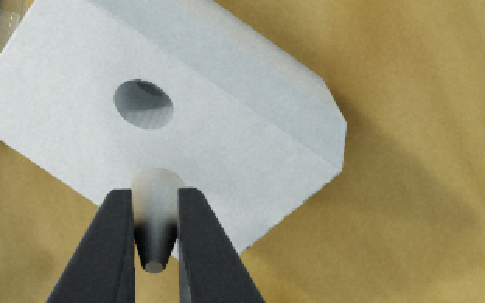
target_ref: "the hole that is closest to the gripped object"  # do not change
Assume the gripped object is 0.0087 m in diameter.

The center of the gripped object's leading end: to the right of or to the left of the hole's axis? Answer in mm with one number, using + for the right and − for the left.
7.3
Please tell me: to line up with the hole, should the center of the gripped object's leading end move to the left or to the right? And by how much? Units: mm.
7.3 mm left
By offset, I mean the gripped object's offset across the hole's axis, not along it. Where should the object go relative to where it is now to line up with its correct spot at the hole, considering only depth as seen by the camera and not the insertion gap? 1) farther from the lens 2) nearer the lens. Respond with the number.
2
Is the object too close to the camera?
No.
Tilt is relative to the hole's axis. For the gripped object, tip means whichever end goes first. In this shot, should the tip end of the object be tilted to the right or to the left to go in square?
It should be tilted to the right.
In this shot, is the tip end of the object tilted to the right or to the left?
It's tilted to the left.
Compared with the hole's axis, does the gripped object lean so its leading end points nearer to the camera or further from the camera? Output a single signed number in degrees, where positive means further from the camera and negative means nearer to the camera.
8
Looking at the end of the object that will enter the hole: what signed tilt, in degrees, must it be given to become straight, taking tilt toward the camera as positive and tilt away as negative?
8°
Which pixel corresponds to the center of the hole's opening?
[143, 105]
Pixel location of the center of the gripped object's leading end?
[157, 190]
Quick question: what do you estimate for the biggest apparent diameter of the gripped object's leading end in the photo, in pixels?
57
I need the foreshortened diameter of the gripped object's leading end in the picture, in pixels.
44
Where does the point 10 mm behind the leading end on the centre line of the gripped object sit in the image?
[155, 241]
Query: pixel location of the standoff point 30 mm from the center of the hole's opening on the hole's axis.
[76, 251]
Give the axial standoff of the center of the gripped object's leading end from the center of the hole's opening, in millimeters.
13.1
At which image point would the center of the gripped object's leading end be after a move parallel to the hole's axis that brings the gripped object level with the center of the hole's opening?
[179, 132]
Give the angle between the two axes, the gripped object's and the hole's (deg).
15
